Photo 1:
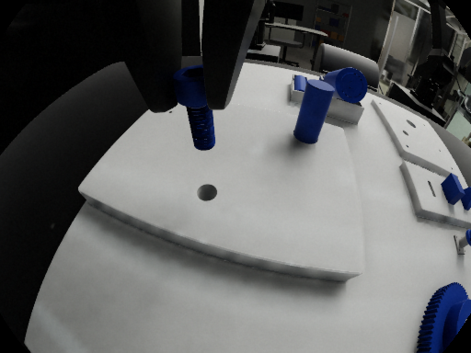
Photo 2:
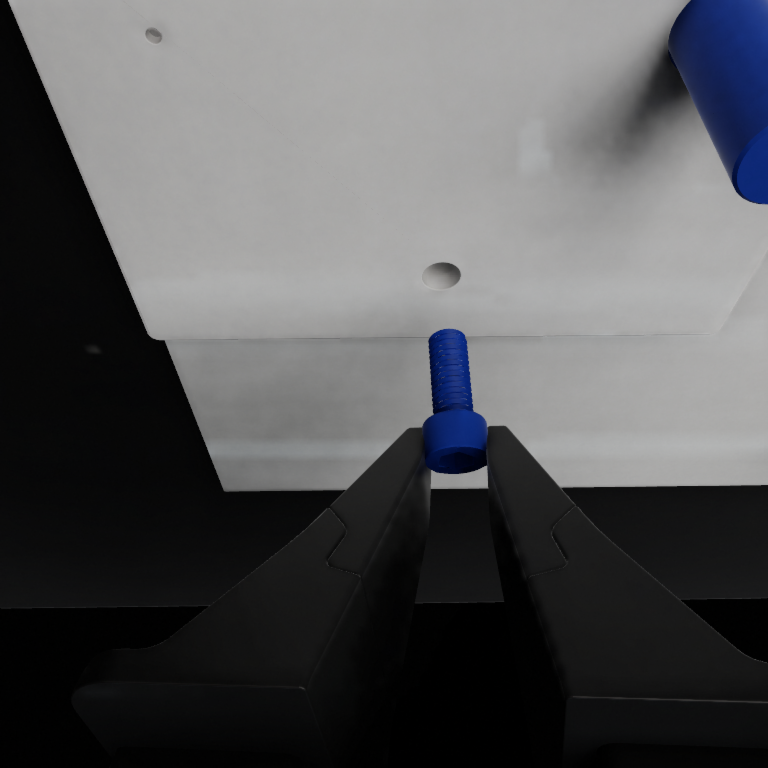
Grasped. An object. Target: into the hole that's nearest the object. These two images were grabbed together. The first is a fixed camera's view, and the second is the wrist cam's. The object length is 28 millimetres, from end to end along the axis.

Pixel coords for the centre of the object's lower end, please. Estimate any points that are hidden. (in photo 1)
(204, 143)
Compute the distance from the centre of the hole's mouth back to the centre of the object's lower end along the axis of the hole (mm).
23.7 mm
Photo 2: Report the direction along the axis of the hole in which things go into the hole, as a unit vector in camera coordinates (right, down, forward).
[-0.01, -0.81, 0.59]
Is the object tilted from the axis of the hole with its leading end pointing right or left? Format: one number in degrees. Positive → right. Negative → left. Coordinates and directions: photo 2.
0
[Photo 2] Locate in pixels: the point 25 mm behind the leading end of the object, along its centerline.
(455, 446)
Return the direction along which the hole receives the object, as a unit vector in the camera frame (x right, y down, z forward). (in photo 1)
[-0.02, 0.64, 0.77]
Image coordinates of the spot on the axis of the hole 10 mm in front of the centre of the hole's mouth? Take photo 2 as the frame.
(444, 308)
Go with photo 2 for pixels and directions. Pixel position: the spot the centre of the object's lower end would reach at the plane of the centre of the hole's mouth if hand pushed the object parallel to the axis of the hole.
(440, 260)
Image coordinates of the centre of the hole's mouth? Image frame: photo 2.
(441, 276)
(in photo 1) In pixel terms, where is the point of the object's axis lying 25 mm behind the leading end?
(196, 82)
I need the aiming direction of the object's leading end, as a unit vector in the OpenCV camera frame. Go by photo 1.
[-0.01, 0.58, 0.82]
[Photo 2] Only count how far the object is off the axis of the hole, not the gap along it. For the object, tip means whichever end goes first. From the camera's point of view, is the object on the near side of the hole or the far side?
The near side.
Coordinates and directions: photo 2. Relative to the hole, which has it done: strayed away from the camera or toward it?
toward
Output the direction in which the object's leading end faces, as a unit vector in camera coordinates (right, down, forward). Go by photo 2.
[-0.02, -0.85, 0.52]
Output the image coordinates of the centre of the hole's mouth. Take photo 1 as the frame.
(206, 192)
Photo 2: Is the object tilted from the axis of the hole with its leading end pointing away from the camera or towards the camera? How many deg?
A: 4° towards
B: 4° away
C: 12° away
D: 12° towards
A
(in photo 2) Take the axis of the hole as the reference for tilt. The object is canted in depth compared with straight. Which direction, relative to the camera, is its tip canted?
Toward the camera
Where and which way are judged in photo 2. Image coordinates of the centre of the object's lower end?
(447, 339)
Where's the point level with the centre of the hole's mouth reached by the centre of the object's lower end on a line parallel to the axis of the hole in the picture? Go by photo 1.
(209, 183)
